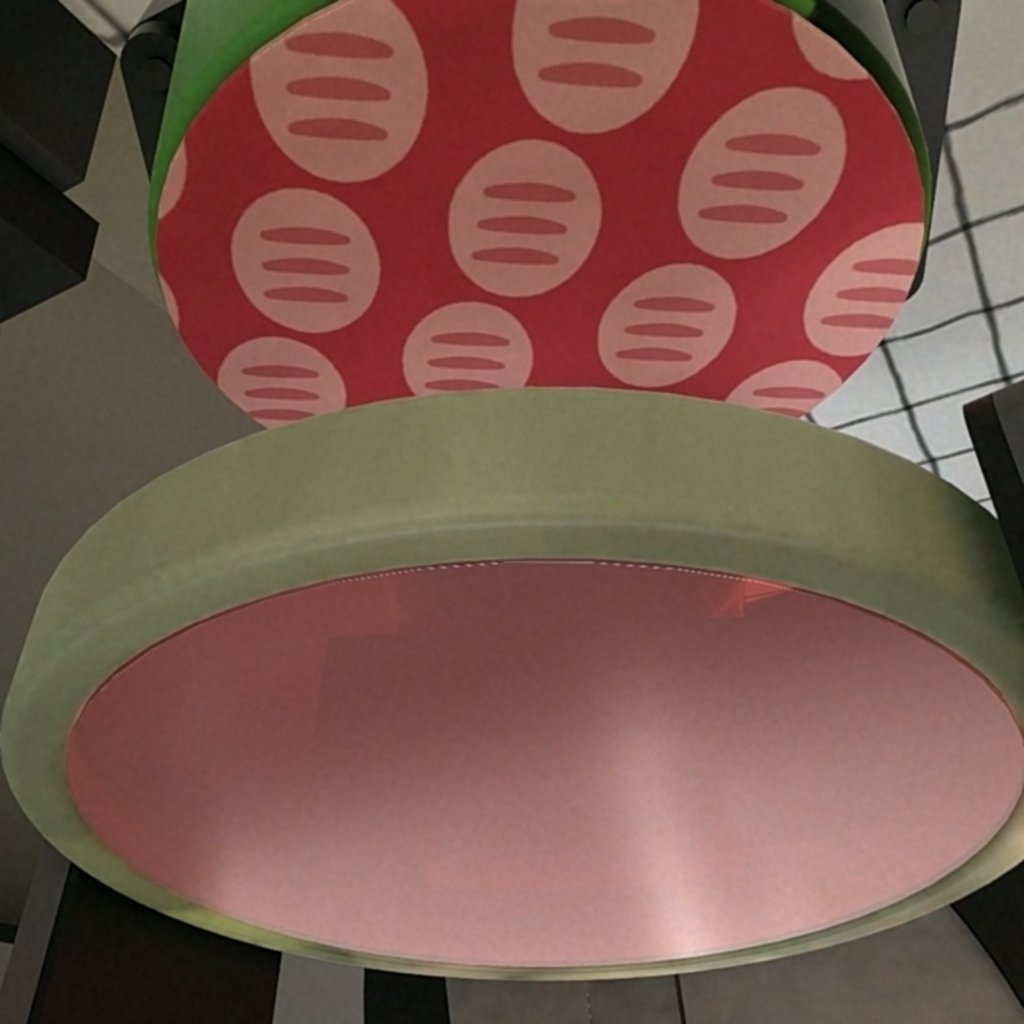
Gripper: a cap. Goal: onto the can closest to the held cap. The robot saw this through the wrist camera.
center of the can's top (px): x=537, y=307
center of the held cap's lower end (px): x=539, y=726
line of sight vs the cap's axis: 62°
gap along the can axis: 38 mm
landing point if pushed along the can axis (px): x=526, y=328
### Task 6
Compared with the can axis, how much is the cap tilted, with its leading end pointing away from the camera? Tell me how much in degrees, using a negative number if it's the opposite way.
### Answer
8
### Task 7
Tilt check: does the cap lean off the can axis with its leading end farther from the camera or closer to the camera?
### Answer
farther
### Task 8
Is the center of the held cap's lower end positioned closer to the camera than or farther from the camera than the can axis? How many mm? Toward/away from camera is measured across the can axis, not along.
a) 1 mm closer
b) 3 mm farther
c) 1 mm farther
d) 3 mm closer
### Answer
b
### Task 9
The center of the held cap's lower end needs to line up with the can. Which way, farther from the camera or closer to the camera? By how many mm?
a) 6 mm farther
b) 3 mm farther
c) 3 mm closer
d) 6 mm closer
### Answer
c
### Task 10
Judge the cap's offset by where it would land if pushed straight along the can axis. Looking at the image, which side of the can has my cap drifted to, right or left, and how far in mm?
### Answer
Left, 1 mm
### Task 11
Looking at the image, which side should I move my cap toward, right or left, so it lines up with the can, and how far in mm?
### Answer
Right, 1 mm
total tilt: 8°
